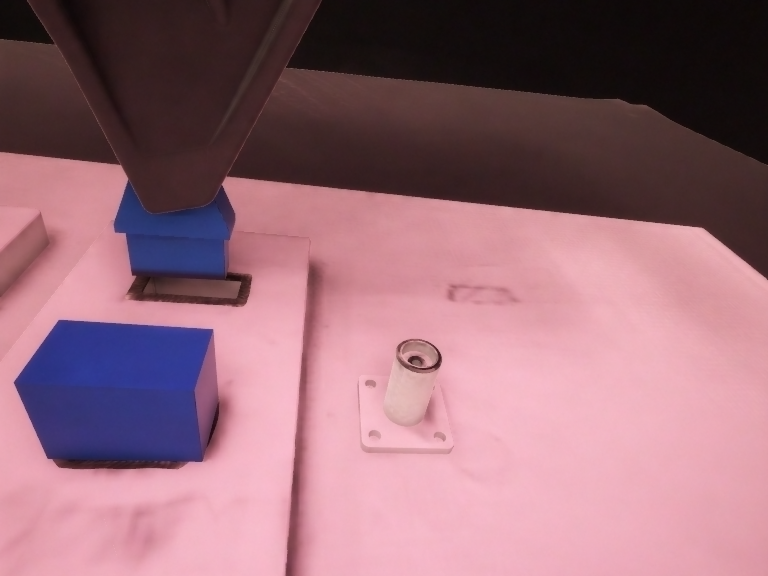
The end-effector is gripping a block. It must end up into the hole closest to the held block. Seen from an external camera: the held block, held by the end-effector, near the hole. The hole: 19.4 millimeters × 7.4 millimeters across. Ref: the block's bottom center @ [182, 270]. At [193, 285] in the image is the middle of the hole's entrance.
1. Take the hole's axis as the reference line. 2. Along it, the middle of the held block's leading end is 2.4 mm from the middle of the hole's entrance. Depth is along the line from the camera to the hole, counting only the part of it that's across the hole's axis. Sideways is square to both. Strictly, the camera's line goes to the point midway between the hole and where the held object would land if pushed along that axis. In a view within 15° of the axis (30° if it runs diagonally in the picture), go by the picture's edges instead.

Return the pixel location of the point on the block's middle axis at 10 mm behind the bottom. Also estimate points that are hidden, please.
[179, 228]
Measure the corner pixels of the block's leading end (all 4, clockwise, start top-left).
[140, 260], [229, 265], [225, 280], [131, 275]
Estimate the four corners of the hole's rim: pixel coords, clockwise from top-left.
[151, 272], [242, 278], [237, 299], [140, 292]
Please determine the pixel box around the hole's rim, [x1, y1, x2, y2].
[140, 272, 242, 299]
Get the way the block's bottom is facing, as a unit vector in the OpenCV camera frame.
[-0.15, 0.85, 0.51]
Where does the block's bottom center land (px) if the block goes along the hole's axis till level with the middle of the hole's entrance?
[183, 279]
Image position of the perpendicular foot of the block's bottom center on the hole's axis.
[192, 276]
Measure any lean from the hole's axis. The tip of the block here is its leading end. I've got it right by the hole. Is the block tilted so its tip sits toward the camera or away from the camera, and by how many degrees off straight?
Tip toward the camera, 5°
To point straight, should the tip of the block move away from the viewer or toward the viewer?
away
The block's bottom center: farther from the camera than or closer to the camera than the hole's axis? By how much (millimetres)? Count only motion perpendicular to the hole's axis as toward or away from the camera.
2.5 mm farther
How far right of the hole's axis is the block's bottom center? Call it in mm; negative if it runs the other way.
-1.9
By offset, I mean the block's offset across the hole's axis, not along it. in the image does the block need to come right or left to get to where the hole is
right
